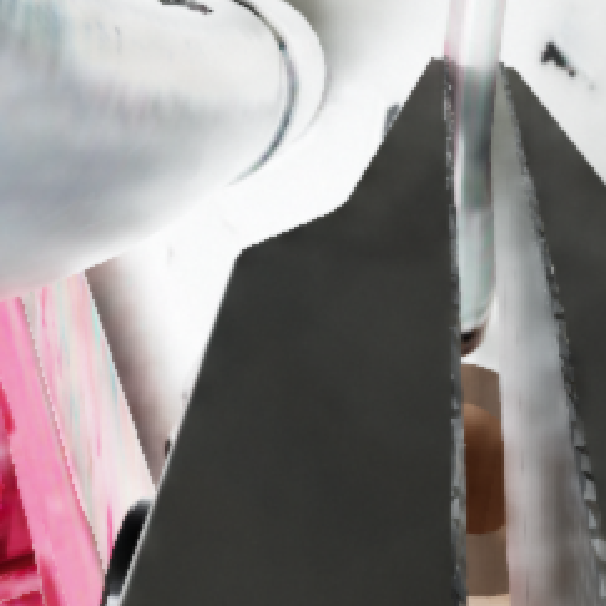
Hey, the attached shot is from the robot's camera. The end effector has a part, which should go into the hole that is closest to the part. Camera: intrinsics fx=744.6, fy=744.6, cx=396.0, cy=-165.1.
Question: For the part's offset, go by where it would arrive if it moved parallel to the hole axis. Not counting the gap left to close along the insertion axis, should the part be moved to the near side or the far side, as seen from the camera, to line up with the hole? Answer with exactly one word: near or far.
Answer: near
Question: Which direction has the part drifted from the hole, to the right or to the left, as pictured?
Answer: It has drifted to the left.
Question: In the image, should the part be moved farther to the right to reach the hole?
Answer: Yes
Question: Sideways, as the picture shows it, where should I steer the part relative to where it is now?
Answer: Further right
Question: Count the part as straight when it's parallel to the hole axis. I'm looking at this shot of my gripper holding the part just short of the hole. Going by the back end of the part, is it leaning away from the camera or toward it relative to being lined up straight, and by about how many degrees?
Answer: Away from the camera, 10°
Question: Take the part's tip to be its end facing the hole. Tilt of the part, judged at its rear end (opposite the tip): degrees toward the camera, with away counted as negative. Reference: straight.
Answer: -10°
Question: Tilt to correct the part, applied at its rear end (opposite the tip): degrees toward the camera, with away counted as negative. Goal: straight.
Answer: 10°
